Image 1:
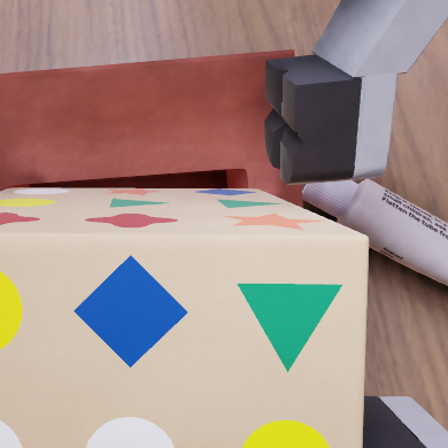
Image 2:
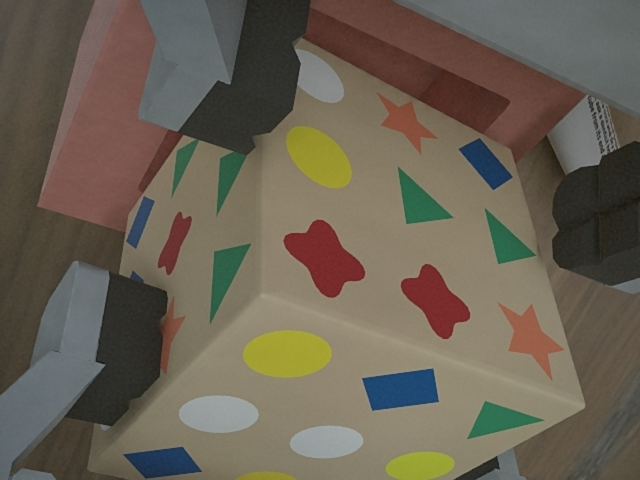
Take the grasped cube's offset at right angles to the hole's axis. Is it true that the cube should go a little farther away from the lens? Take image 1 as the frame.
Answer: No
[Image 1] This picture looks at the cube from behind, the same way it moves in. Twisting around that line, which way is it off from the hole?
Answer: Clockwise.
